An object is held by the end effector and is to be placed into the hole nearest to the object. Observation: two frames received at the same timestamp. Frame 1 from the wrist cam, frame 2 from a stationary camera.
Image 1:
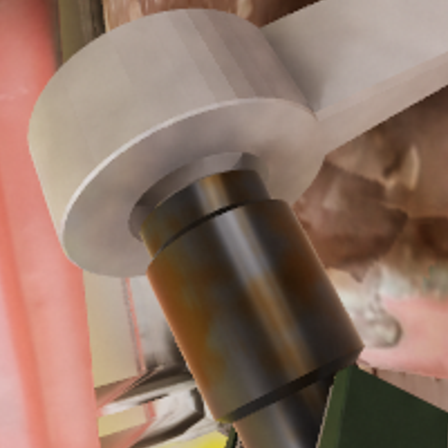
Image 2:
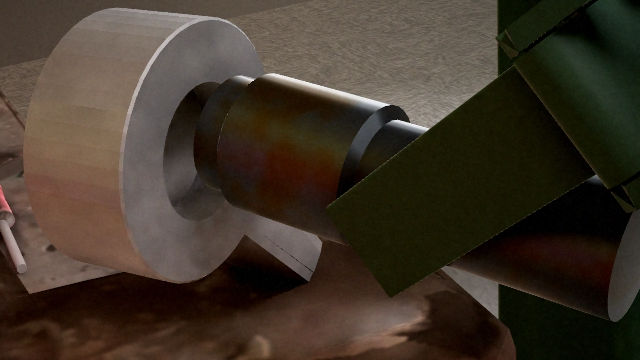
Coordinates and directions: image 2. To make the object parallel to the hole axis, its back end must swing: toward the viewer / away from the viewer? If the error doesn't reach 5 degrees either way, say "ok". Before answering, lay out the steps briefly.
Leading end at (224, 130)
50 mm back along its center line: (399, 184)
If it were straight, that would be at (409, 159)
The difference has a component of 4.2 px toward the viewer
At about 1.72 px/mm, that's 4.2 / 1.72 = 2.4 mm
Its back end leans asin(2.4 / 50) = 3° that way, so its leading end points away from the viewer
So: ok
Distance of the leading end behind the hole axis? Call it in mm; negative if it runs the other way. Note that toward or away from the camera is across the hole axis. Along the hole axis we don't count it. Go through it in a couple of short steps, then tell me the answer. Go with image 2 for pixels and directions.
Image 2: leading end at (224, 130), hole at (204, 151)
Image 1: leading end at (197, 199), hole at (200, 201)
Let g be the gap along the axis, d the offset away from image 2's camera, and s the offset downward in image 2
s ≈ -5.9 mm
In image 2 it looks 3.9 mm out along the axis: 0.84 g + 0.54 d + 0.01 s = 3.9
In image 1 it looks -0.3 mm across the axis (right is positive): 0.87 d + 0.49 s = -0.3
Solving: g = 2.8 mm, d = 3.0 mm
So: +3.0
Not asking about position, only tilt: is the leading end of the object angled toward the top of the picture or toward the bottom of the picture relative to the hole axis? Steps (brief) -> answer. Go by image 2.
Leading end at (224, 130)
50 mm back along its center line: (399, 184)
If it were straight, that would be at (409, 159)
The difference has a component of 26.4 px toward the bottom of the picture
At about 4.41 px/mm, that's 26.4 / 4.41 = 6.0 mm
Its back end leans asin(6.0 / 50) = 7° that way, so its leading end points toward the top of the picture
So: Up
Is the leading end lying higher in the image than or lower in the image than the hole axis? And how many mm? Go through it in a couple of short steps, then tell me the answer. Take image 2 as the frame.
Leading end at (224, 130), hole at (204, 151)
Gap along the axis ≈ 2.8 mm
Pushed straight in, it lands at (214, 129)
Its miss has a component of 23.7 px toward the top of the picture
Scale that way ≈ 4.04 px/mm
Offset = 23.7 / 4.04 = 5.9 mm
So: Higher, 5.9 mm
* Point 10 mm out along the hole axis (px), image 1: (217, 237)
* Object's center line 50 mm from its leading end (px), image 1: (303, 410)
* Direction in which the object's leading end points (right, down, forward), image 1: [-0.44, -0.88, 0.21]
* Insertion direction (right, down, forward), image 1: [-0.41, -0.85, 0.33]
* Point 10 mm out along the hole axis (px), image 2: (239, 157)
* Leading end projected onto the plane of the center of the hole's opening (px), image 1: (193, 189)
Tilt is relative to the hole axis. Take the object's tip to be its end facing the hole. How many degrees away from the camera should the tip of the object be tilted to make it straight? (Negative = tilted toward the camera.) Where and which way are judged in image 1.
7°
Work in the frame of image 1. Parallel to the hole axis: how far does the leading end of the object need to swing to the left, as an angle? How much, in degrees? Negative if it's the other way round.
-1
